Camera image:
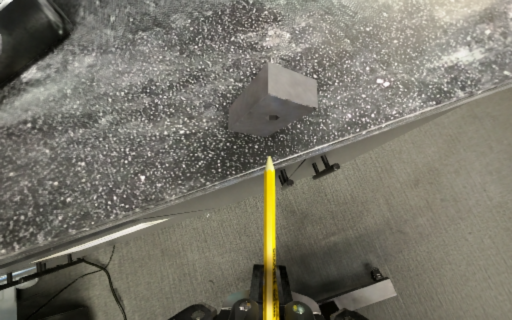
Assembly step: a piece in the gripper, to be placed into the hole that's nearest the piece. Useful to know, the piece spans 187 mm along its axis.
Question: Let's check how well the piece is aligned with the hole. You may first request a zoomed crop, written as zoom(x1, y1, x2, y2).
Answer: zoom(190, 90, 320, 220)
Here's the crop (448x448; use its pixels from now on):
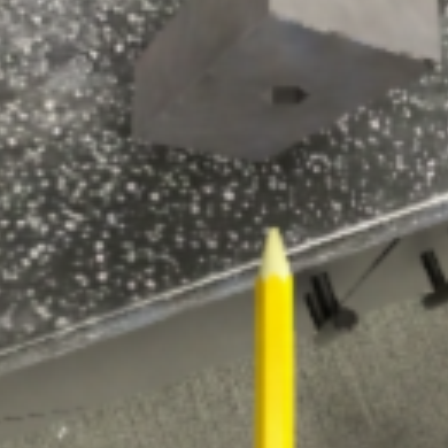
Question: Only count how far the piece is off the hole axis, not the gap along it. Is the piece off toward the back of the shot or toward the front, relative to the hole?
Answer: Toward the front
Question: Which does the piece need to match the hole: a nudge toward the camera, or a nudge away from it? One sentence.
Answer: It needs a nudge away from the camera.
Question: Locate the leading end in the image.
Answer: (274, 226)
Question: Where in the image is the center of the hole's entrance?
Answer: (284, 95)
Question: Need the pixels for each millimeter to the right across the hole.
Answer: 4.6
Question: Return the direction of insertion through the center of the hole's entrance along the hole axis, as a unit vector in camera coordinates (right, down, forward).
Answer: [0.01, -0.98, 0.20]
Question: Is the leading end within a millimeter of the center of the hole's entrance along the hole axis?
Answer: no
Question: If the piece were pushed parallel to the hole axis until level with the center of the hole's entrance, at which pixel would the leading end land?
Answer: (273, 88)
